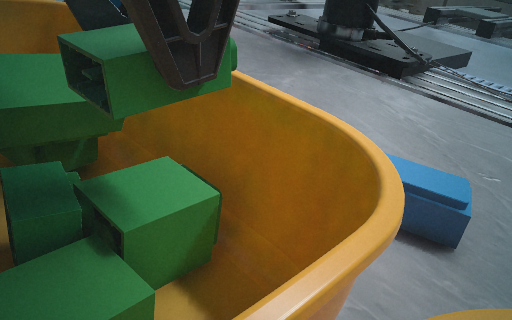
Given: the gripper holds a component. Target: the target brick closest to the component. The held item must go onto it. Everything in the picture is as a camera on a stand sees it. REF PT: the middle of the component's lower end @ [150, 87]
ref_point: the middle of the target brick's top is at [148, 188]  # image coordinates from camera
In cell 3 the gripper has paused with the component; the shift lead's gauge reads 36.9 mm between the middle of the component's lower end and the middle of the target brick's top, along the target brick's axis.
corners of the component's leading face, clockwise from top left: [68, 87], [177, 63], [232, 86], [113, 121]
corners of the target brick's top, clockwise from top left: [71, 183], [167, 155], [221, 193], [123, 233]
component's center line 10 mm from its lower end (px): [146, 54]
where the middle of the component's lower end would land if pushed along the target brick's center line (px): [146, 188]
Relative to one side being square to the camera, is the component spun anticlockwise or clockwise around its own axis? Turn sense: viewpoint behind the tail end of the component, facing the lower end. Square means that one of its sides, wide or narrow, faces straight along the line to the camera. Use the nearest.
anticlockwise
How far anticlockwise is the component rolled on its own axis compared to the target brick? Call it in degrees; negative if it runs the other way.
-5.2
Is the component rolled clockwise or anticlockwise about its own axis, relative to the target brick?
clockwise
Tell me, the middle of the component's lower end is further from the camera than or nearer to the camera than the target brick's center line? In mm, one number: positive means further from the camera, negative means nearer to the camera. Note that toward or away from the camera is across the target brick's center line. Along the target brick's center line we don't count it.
-0.3
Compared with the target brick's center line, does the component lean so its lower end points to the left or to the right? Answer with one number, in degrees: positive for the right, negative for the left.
8.8
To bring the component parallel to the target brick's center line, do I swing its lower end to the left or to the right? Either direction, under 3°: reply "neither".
left
